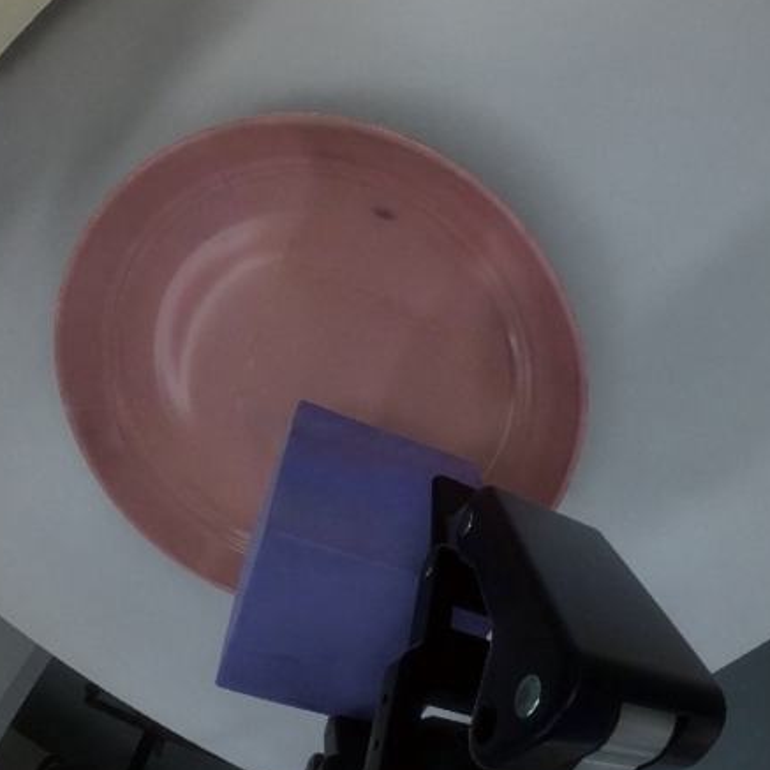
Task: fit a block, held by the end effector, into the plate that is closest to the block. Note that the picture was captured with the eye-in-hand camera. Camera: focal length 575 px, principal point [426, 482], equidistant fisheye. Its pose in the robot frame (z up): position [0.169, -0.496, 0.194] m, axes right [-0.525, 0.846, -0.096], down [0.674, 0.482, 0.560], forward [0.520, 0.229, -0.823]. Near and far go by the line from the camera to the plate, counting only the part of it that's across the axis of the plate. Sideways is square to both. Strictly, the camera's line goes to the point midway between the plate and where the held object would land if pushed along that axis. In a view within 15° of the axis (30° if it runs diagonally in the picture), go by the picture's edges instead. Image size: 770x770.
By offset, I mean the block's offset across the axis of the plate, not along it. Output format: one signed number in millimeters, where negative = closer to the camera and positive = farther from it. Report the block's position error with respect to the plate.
7.1
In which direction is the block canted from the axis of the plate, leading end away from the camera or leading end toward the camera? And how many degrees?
Away, 4.2°
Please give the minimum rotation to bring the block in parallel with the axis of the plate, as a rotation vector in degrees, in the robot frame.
[7, 5, 0]
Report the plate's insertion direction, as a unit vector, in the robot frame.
[0.00, 0.00, -1.00]
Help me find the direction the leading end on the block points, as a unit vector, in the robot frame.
[0.09, -0.13, -0.99]
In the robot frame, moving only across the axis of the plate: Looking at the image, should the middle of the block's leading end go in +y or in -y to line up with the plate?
-y
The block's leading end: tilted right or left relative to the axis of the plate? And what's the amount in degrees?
Left, 7.9°
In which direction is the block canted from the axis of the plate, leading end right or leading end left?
Left
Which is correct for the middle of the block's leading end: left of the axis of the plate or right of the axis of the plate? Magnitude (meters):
Right, 0.0329 m
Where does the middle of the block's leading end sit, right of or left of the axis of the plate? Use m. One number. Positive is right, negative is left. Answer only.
0.0329
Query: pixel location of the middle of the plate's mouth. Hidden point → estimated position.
[289, 418]
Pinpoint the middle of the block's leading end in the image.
[356, 506]
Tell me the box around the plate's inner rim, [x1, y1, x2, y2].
[58, 123, 579, 615]
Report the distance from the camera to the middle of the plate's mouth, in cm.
19.9 cm
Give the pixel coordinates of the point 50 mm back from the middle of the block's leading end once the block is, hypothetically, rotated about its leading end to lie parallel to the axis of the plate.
[320, 620]
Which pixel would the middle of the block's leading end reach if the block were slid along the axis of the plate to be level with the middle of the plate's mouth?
[367, 473]
